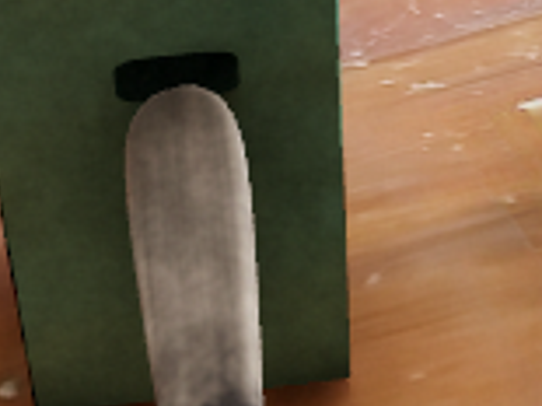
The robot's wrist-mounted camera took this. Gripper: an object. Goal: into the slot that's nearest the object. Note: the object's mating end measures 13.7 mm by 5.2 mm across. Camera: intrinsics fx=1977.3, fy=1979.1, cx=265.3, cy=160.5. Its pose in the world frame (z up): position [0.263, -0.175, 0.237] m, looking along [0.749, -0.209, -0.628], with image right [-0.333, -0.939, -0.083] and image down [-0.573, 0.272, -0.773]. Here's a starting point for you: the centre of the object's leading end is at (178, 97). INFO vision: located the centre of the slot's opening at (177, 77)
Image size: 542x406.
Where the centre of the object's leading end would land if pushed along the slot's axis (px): (175, 77)
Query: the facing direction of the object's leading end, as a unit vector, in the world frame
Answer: [0.96, -0.24, 0.15]
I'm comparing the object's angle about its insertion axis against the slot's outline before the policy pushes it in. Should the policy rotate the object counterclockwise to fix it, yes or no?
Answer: No.
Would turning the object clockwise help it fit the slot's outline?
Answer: Yes.
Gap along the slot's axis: 4.1 mm
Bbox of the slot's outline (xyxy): [113, 51, 240, 102]
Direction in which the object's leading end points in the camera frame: [-0.10, -0.73, 0.68]
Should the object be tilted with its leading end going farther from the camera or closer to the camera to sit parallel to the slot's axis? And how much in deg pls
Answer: Farther, 8°
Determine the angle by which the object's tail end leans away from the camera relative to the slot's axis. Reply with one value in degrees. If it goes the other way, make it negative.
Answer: 8
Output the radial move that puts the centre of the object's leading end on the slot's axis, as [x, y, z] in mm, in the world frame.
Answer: [0.0, -0.2, 0.0]
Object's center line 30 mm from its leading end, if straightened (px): (199, 266)
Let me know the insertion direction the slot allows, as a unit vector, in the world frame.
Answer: [0.97, -0.23, 0.00]
